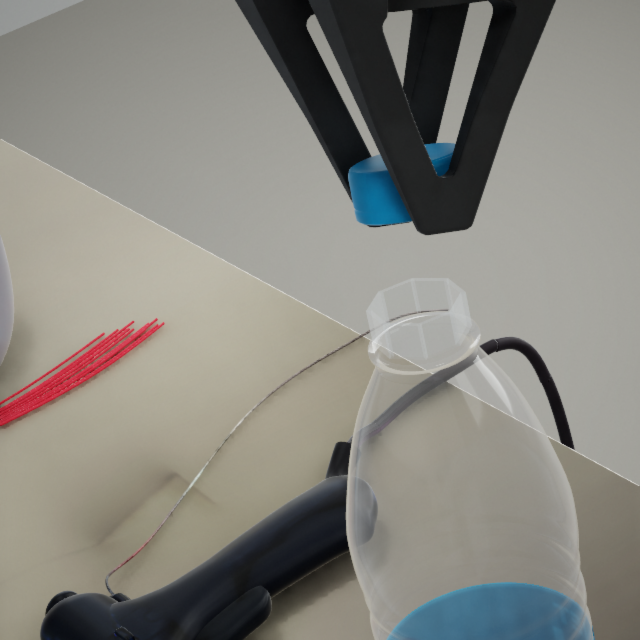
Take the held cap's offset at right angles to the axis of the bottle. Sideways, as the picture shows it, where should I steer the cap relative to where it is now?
Further left
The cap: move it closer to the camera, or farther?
Closer
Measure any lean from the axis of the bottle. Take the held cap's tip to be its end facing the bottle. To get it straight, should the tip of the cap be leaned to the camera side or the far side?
Lean it 15° to the far side.
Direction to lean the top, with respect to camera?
Toward the camera.
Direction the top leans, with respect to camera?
Away from the camera.
